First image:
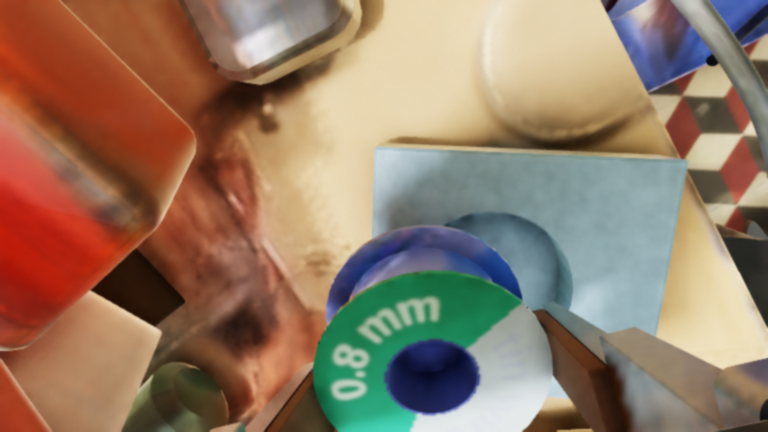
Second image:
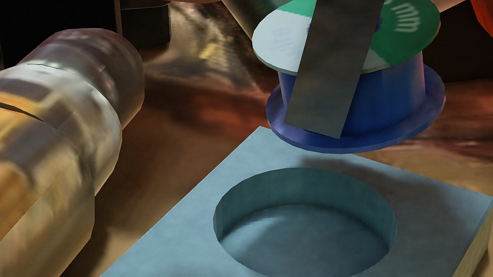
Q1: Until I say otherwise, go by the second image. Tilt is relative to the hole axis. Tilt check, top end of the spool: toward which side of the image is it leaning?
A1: Left
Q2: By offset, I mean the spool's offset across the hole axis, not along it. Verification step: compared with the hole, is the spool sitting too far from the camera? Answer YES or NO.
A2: YES
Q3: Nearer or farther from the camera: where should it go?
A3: nearer
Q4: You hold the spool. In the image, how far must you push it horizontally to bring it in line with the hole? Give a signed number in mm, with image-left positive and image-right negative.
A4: +13.6 mm
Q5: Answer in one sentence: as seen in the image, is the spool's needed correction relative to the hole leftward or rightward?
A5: Its needed correction is leftward.
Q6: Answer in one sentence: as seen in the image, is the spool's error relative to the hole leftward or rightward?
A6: Its error is rightward.
